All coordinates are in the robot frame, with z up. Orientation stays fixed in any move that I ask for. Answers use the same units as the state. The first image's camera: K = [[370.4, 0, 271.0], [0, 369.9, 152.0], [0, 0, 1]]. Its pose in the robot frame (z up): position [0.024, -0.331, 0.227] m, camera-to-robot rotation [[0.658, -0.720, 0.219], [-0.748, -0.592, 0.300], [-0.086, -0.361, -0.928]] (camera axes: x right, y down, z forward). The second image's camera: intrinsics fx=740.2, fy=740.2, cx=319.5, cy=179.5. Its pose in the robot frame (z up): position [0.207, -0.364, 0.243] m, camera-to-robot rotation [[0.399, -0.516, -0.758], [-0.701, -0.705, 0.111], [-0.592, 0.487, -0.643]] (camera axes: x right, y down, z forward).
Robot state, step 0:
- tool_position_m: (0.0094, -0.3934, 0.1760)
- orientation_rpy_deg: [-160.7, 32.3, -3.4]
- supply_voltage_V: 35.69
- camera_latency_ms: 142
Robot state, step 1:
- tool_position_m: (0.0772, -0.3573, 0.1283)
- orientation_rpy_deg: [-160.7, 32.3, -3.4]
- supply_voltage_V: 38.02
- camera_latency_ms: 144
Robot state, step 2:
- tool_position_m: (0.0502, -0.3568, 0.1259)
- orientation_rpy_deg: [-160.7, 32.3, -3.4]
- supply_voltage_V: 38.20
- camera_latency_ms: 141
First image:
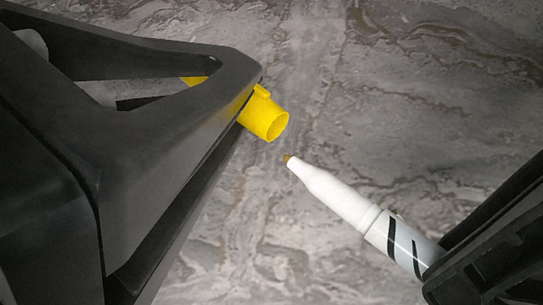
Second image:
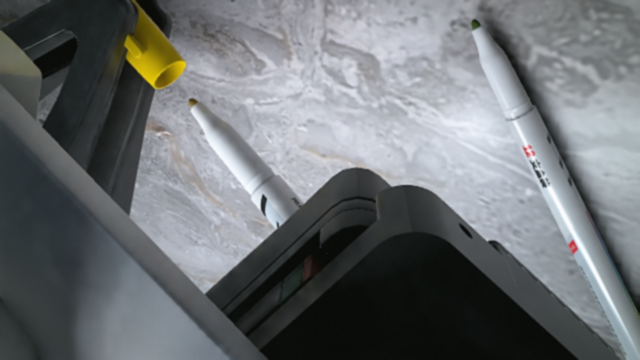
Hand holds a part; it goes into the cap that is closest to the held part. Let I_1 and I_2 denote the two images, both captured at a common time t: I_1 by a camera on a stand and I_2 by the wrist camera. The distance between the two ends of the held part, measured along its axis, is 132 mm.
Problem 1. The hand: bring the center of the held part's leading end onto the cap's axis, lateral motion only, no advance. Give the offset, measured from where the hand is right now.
(0.0051, 0.0002, 0.0034)
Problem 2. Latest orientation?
[-160.7, 32.3, -3.4]
